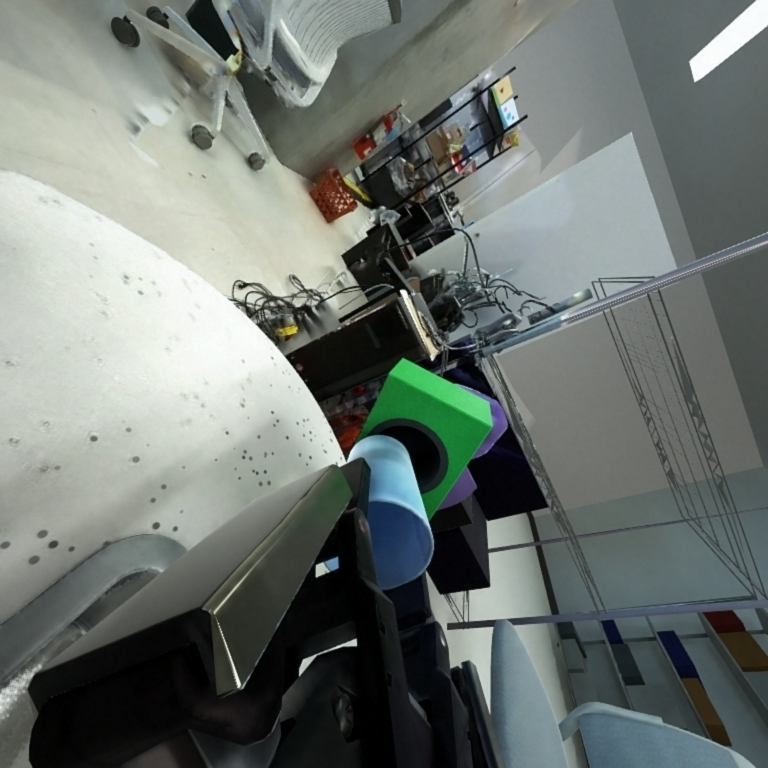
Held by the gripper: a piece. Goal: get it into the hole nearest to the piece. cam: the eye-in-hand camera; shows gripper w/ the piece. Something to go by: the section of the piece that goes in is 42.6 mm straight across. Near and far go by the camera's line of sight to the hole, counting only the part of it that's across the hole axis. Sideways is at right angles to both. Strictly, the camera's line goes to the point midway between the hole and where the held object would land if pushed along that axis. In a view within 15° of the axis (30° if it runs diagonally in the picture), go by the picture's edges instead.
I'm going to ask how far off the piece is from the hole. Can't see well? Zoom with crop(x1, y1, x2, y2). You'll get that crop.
crop(250, 380, 450, 580)
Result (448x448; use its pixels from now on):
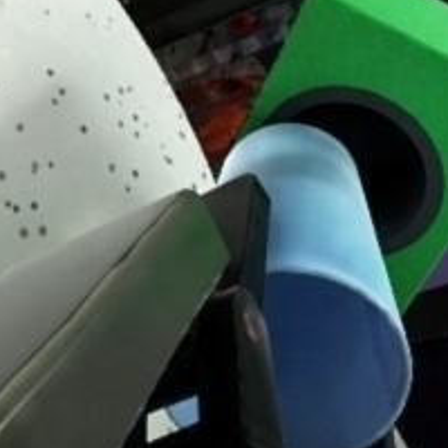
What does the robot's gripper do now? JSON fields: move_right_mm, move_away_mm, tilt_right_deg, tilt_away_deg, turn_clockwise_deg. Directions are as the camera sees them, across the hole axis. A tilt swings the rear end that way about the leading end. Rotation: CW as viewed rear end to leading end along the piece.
{"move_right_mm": 13.0, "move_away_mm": -6.8, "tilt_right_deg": -14, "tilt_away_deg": 6, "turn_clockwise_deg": 0}
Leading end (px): x=289, y=183
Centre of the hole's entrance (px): x=345, y=175
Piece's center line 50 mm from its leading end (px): x=284, y=313
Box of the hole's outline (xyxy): [269, 102, 426, 243]
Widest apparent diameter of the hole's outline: 162 px
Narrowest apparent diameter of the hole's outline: 136 px
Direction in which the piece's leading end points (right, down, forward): [0.01, -0.30, 0.95]
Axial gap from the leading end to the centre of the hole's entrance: 0.0054 m
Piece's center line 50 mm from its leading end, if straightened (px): x=224, y=308
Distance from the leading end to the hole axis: 0.0147 m
